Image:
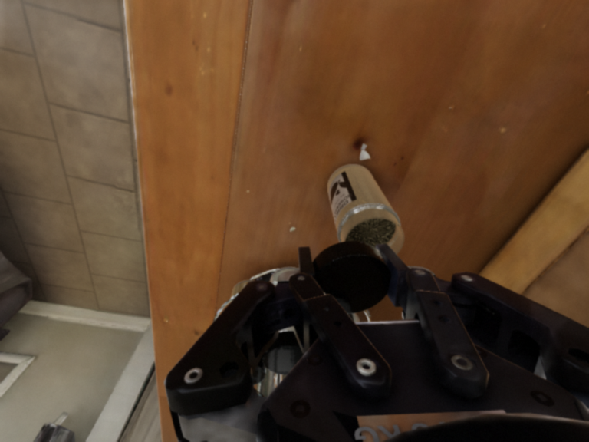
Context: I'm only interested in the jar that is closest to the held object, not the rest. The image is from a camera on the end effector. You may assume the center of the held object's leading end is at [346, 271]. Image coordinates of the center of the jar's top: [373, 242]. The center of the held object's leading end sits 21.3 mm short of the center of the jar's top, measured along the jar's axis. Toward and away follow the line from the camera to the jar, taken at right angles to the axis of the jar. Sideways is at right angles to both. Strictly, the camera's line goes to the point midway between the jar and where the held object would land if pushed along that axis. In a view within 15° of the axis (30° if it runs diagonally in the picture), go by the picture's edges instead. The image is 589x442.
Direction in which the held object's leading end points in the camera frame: [-0.05, -0.51, 0.86]
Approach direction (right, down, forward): [0.01, -0.54, 0.84]
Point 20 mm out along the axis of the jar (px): [381, 263]
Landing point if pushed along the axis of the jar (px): [341, 249]
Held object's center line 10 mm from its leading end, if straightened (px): [349, 284]
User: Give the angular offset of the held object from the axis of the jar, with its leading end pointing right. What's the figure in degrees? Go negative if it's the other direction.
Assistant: -3
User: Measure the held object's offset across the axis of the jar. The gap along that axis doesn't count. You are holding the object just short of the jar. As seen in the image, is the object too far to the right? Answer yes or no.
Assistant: No
